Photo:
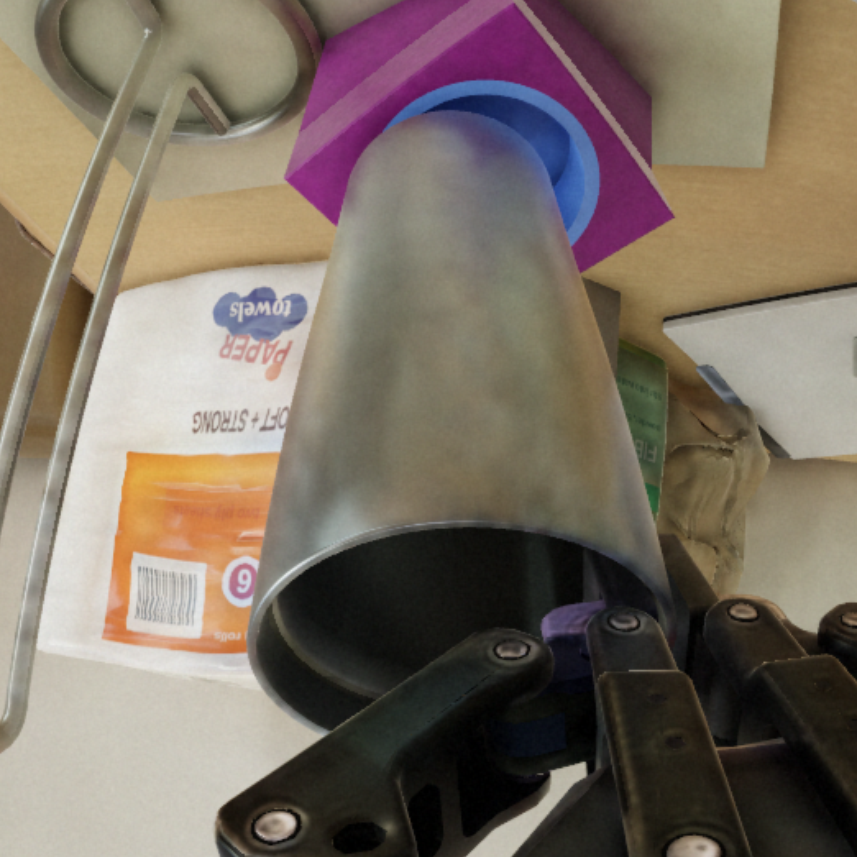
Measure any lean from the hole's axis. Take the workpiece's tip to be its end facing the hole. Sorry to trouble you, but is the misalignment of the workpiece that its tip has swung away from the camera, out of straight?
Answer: Yes

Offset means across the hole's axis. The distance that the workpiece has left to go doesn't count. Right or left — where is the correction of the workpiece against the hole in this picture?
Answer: Right
